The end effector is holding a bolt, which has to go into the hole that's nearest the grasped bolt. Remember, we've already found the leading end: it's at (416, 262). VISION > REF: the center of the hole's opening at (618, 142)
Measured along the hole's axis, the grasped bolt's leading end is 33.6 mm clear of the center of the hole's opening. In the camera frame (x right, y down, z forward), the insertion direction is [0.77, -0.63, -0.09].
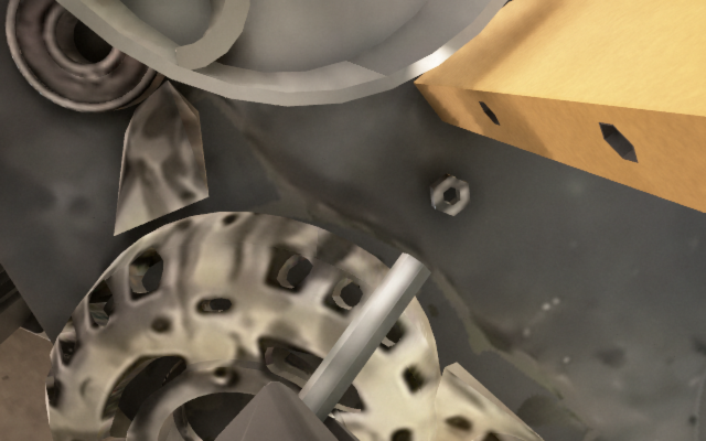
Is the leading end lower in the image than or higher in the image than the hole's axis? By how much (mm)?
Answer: higher, 5 mm

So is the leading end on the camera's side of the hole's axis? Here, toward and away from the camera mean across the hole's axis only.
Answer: no

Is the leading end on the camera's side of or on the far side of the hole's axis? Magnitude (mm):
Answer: far side, 2 mm

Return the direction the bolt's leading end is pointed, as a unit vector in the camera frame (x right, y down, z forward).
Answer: [0.60, -0.78, 0.16]

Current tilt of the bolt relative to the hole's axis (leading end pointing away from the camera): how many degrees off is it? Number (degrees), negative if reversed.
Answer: 12

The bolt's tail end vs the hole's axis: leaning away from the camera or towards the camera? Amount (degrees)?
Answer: towards, 12°

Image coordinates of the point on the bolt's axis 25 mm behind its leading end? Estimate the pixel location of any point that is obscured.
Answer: (317, 398)

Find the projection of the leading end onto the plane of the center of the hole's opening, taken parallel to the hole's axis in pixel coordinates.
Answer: (593, 121)

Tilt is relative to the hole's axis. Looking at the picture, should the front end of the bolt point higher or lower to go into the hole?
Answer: lower
